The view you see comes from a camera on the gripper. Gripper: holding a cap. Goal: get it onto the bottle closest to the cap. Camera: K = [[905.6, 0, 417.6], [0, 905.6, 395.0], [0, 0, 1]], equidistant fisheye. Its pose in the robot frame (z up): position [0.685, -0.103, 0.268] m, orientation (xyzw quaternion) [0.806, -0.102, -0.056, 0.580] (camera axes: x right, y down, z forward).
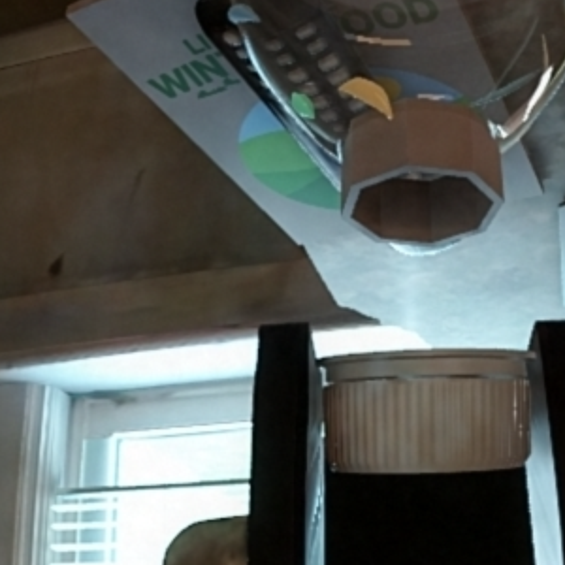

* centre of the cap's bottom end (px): (425, 354)
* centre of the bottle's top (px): (421, 209)
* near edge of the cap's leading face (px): (424, 345)
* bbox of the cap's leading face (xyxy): [314, 345, 535, 362]
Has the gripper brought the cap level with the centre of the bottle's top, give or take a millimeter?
no
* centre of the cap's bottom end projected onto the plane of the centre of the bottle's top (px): (420, 211)
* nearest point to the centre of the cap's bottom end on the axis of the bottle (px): (426, 353)
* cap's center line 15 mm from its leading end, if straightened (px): (428, 459)
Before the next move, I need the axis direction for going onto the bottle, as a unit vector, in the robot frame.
[0.00, 0.00, -1.00]
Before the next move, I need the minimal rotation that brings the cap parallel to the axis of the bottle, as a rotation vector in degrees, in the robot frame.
[-16, 4, 0]
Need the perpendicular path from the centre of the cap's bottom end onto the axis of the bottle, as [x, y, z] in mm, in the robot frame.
[0.3, 0.6, 0.0]
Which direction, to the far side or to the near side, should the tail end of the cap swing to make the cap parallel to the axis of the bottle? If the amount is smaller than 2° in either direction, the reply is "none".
near side
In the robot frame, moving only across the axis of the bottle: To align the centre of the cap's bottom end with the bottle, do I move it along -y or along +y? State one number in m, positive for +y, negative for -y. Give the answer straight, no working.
0.001
